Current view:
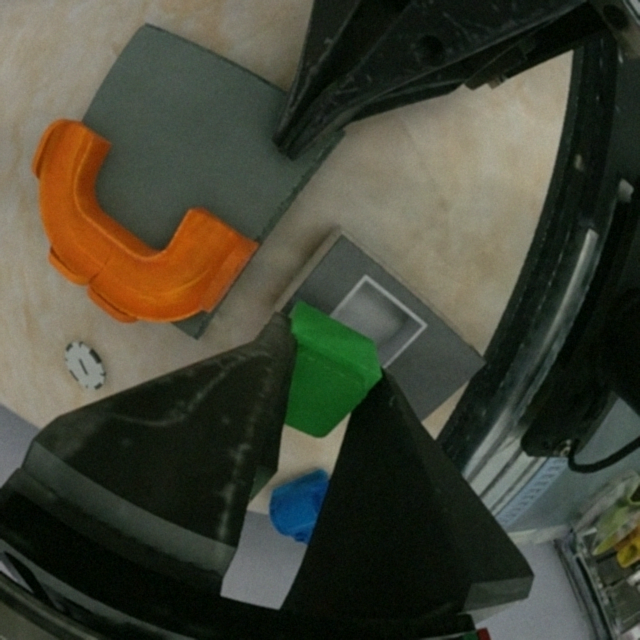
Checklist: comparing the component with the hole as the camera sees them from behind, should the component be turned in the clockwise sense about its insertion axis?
Yes
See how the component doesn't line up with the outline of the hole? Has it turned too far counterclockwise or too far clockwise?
counterclockwise
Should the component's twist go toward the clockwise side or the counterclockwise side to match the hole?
clockwise
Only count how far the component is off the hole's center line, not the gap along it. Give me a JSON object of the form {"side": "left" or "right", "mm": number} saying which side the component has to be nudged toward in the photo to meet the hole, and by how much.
{"side": "right", "mm": 21.0}
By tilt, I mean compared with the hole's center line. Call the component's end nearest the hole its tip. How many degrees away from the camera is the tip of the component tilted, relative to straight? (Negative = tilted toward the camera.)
-4°
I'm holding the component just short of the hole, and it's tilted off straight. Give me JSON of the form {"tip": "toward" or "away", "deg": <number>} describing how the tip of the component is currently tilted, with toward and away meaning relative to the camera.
{"tip": "toward", "deg": 4}
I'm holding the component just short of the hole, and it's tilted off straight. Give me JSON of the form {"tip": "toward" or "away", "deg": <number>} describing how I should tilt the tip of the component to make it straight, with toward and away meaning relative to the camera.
{"tip": "away", "deg": 4}
